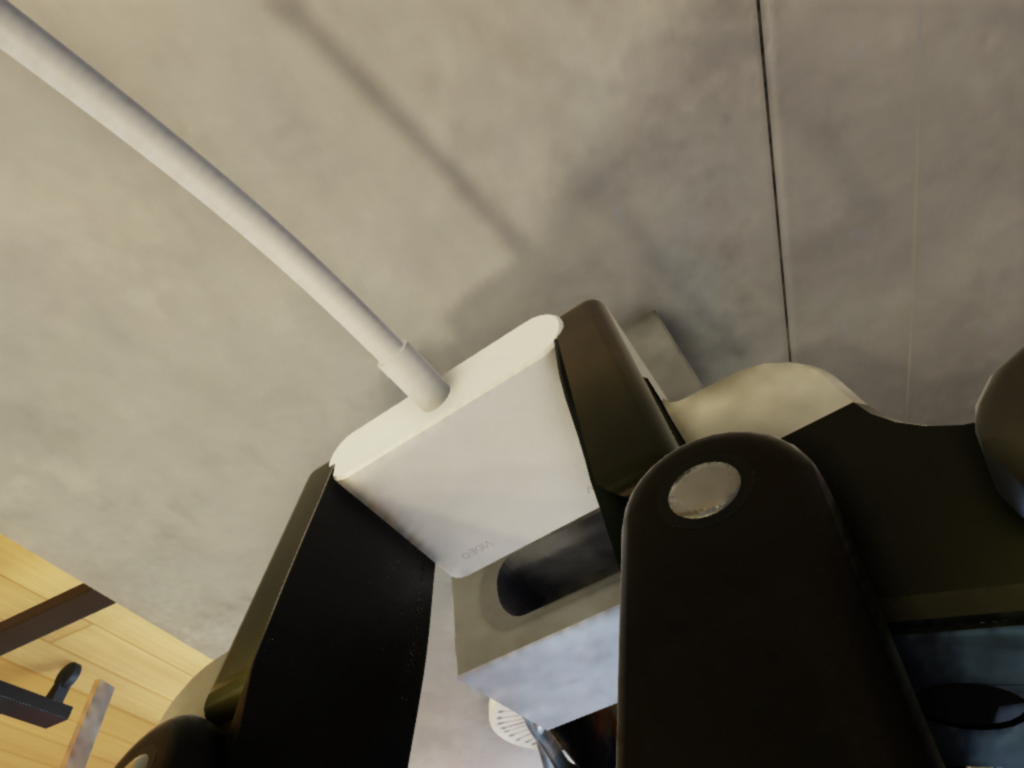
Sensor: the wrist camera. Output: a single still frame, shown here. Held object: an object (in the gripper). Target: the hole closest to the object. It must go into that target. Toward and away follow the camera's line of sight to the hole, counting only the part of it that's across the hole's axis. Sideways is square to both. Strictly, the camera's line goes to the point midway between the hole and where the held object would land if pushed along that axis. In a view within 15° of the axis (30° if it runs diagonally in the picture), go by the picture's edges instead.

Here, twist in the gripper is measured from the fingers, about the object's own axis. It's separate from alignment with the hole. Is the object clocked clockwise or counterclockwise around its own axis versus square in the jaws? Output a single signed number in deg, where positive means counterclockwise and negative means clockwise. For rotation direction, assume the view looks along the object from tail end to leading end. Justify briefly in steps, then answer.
Across its leading end, its midline runs from [448, 566] to [659, 454]
Square in the fingers, that would run from [448, 568] to [658, 452]
So it's rolled about 1° clockwise
=> -1
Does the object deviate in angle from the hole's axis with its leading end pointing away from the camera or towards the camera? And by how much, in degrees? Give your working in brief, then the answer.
Leading end at [547, 513]
50 mm back along its center line: [299, 268]
If it were straight, that would be at [309, 269]
The difference has a component of 8.8 px away from the camera
At about 2.69 px/mm, that's 8.8 / 2.69 = 3.3 mm
Its tail end leans asin(3.3 / 50) = 4° that way, so its leading end points towards the camera
=> 4° towards
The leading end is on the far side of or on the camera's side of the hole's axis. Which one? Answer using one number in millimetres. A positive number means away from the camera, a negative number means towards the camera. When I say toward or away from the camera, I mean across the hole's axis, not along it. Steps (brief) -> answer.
Leading end at [547, 513], hole at [589, 549]
Gap along the axis ≈ 25.5 mm
Pushed straight in, it lands at [617, 584]
Its miss has a component of 44.0 px towards the camera
Scale that way ≈ 4.67 px/mm
Offset = 44.0 / 4.67 = 9.4 mm
=> -9.4
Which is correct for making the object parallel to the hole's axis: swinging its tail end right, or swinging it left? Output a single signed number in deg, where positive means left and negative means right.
-1
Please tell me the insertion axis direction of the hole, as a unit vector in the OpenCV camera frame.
[0.52, 0.62, 0.59]
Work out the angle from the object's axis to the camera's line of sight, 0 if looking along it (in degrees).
46
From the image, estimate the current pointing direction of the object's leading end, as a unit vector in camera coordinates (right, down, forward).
[0.56, 0.63, 0.53]
